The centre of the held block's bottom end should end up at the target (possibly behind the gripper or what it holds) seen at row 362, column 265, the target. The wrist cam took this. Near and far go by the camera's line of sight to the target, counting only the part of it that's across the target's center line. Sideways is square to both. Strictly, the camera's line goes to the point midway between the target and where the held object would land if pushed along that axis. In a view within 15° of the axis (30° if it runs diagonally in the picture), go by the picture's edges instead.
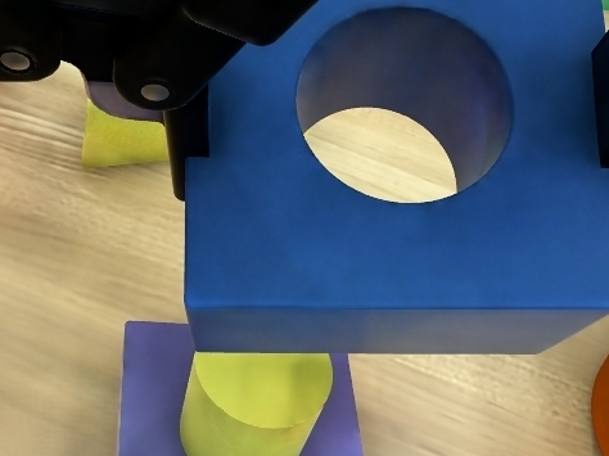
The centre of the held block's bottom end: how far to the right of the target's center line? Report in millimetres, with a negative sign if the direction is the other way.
6.3
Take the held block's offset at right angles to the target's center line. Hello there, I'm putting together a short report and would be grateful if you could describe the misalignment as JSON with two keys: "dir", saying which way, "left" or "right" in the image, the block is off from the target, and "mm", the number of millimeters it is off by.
{"dir": "right", "mm": 6.3}
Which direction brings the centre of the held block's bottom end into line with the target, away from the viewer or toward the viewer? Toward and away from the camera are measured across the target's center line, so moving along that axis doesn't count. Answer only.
Toward
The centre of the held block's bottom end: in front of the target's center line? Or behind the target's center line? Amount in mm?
14.6 mm behind
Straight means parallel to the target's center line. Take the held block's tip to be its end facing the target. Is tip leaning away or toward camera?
away
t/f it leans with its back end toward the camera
true
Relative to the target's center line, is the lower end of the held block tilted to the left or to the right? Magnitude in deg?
1° right
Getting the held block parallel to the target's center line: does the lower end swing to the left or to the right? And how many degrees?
1° left
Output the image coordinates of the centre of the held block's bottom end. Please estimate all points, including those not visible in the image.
x=368, y=185
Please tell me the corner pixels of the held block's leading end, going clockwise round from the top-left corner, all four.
x=199, y=31, x=523, y=36, x=554, y=355, x=193, y=353
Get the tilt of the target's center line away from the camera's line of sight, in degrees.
33
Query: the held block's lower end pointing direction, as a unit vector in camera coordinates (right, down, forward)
[-0.03, 0.25, 0.97]
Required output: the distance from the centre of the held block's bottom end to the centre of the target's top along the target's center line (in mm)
60.1
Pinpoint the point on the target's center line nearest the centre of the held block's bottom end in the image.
x=322, y=218
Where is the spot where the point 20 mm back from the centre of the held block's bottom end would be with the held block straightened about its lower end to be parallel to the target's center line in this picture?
x=398, y=117
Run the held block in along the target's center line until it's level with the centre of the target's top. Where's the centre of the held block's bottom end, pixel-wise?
x=303, y=331
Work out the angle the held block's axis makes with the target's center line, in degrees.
22
